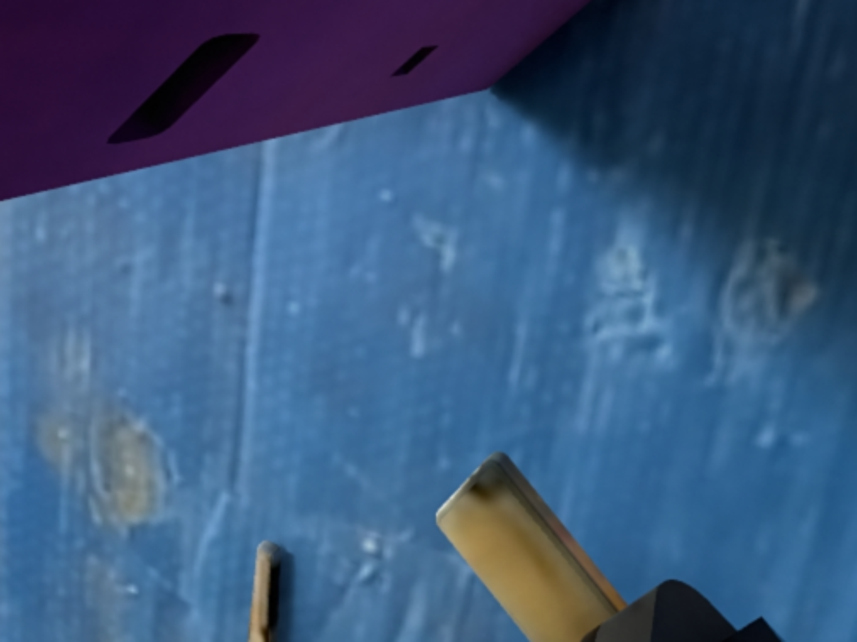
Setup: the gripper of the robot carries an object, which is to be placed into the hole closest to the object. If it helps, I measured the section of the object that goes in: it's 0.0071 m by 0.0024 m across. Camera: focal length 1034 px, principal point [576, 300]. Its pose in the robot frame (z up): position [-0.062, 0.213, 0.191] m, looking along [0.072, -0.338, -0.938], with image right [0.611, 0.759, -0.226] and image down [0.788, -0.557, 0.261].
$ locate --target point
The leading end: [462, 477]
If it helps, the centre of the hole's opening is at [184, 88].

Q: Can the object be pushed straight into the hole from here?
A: No. Swing the object's tail end 5° away from the camera, pivoting on its leading end. Shift the object 1.7 mm right and 2.0 mm toward the camera. Then guide it straight in.
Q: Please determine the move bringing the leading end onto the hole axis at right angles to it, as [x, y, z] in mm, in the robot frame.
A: [0.0, 2.5, 0.9]
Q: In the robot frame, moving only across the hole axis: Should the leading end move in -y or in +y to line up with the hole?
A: +y
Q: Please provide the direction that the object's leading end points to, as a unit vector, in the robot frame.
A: [-1.00, -0.05, -0.08]
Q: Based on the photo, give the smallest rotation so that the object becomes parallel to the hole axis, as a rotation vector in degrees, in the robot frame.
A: [0, 5, -3]
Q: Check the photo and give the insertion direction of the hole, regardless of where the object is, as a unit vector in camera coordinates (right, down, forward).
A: [-0.61, -0.79, -0.07]
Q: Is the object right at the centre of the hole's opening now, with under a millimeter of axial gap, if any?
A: No
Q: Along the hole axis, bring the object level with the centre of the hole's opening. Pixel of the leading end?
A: [169, 110]
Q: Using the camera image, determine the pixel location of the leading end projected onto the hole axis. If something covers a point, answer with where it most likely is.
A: [483, 465]
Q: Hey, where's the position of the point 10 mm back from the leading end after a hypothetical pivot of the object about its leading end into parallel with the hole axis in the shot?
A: [548, 585]
